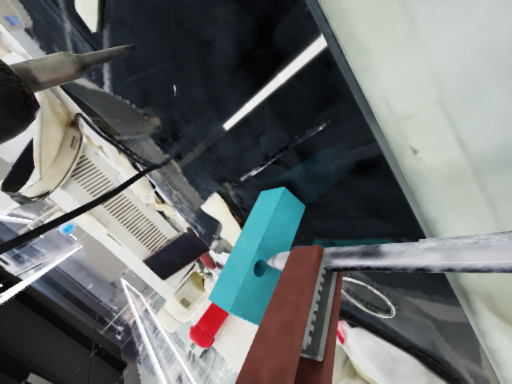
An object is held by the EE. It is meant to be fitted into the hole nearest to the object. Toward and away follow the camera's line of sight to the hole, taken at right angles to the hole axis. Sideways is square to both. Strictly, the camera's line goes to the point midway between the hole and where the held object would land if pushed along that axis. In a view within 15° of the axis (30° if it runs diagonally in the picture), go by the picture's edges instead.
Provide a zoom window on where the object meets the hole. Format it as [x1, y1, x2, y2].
[220, 220, 320, 320]
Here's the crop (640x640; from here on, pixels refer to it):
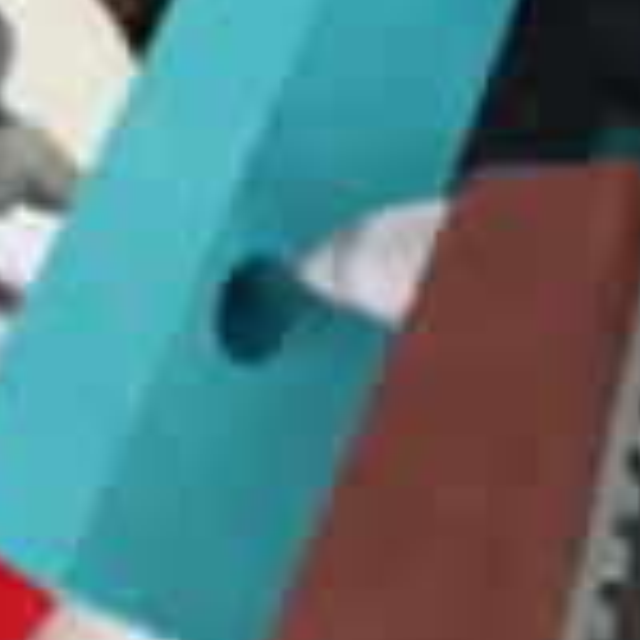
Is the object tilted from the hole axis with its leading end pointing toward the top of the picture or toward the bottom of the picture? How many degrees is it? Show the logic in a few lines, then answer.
Leading end at (300,268)
10 mm back along its center line: (363,265)
If it were straight, that would be at (363,282)
The difference has a component of 15.9 px toward the top of the picture
At about 10.54 px/mm, that's 15.9 / 10.54 = 1.5 mm
Its tail end leans asin(1.5 / 10) = 9° that way, so its leading end points toward the bottom of the picture
Answer: 9° down
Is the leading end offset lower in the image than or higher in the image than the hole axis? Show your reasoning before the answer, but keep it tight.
Leading end at (300,268), hole at (256,308)
Gap along the axis ≈ 2.7 mm
Pushed straight in, it lands at (285,265)
Its miss has a component of 49.0 px toward the top of the picture
Scale that way ≈ 9.98 px/mm
Offset = 49.0 / 9.98 = 4.9 mm
Answer: Higher
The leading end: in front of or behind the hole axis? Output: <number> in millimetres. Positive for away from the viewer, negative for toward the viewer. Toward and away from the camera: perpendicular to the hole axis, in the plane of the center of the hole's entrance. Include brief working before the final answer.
Leading end at (300,268), hole at (256,308)
Gap along the axis ≈ 2.7 mm
Pushed straight in, it lands at (285,265)
Its miss has a component of 19.3 px away from the viewer
Scale that way ≈ 7.48 px/mm
Offset = 19.3 / 7.48 = 2.6 mm
Answer: 2.6
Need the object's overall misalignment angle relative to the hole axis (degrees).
9
